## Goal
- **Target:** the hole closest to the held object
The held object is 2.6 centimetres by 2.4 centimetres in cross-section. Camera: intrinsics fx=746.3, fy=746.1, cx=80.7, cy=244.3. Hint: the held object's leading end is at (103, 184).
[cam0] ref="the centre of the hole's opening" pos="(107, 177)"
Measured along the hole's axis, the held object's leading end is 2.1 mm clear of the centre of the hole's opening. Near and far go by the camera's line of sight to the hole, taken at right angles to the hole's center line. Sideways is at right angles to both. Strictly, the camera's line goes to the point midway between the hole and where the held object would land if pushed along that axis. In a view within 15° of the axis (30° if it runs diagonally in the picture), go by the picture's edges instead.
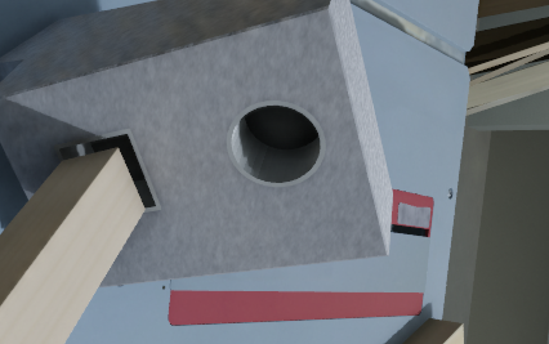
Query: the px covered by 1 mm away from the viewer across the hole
2.2

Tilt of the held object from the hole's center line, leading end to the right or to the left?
Right

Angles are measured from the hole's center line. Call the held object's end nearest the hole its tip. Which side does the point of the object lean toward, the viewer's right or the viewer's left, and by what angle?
The viewer's right, 2°

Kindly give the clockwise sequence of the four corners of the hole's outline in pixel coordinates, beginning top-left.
(58, 148), (127, 133), (156, 206), (89, 217)

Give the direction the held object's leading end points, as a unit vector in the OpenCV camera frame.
[0.38, -0.56, 0.74]

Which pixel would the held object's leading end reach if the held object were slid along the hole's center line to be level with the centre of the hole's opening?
(105, 181)

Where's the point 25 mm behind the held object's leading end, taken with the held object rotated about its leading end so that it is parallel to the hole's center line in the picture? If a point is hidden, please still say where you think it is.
(79, 222)

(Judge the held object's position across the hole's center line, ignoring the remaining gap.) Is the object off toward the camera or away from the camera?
away from the camera

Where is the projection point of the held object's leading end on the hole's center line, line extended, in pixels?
(105, 180)

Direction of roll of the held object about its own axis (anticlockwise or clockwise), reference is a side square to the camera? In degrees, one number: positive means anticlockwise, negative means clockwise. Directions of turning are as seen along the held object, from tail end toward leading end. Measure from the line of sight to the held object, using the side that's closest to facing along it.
-36

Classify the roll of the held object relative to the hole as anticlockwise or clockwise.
Anticlockwise

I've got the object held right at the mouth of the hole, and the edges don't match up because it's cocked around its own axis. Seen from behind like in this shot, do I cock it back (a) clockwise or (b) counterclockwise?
a

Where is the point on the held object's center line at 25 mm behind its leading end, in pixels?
(77, 221)
